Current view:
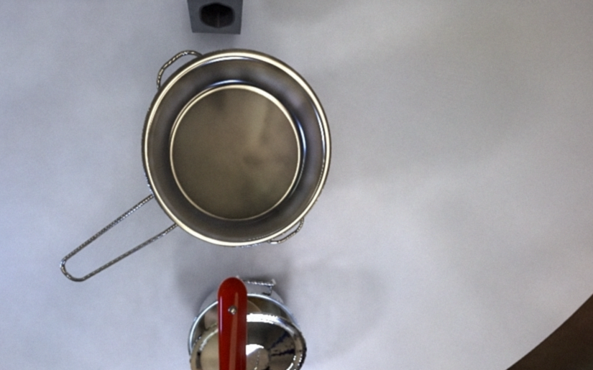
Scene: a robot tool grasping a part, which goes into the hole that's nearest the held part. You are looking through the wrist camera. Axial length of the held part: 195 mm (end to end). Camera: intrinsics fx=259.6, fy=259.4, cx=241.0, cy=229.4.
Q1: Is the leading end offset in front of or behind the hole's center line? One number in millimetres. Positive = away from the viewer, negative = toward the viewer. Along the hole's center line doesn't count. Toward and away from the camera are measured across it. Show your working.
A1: Leading end at (232, 277), hole at (217, 15)
Gap along the axis ≈ 159.6 mm
Pushed straight in, it lands at (230, 20)
Its miss has a component of 3.9 px away from the viewer
Scale that way ≈ 1.4 px/mm
Offset = 3.9 / 1.4 = 2.8 mm
Answer: 2.8
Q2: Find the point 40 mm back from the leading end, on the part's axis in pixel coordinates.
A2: (232, 346)
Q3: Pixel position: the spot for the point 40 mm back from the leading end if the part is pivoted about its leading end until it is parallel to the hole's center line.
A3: (233, 346)
